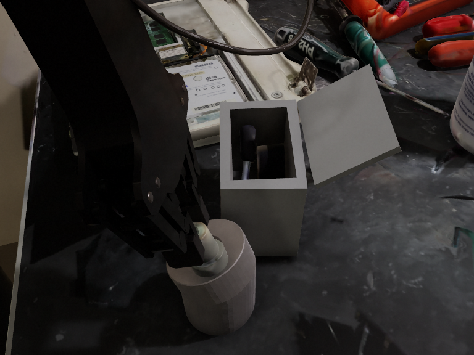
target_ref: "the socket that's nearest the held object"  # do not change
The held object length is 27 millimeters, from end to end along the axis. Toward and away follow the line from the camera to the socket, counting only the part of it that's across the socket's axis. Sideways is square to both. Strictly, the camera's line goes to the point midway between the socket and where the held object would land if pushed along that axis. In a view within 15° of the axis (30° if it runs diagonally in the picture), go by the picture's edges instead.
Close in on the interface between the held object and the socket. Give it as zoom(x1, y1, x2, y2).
zoom(160, 200, 270, 310)
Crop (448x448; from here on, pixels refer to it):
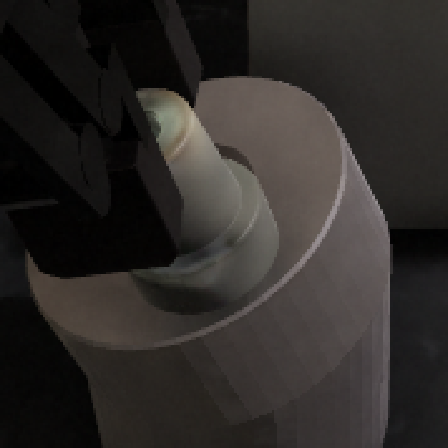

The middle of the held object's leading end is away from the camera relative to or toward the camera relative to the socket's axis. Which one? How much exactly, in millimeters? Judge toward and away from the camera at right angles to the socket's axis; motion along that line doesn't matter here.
15.1 mm toward

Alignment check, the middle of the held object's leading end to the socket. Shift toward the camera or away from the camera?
Away

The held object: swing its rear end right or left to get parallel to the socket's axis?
Left

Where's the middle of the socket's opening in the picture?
(182, 201)

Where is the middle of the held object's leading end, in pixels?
(205, 255)

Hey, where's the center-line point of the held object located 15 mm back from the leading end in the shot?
(174, 179)

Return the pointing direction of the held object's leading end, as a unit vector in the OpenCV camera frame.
[0.24, 0.77, 0.59]

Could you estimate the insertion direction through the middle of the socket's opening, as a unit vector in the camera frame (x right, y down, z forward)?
[0.35, 0.74, 0.58]

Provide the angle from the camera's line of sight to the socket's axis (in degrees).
48.5

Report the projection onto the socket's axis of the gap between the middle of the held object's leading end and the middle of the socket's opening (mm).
3.0

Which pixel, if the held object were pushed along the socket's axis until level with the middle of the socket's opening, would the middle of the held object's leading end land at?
(214, 269)

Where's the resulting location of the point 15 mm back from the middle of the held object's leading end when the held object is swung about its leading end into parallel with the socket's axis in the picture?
(161, 182)

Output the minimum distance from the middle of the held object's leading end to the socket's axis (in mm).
15.1
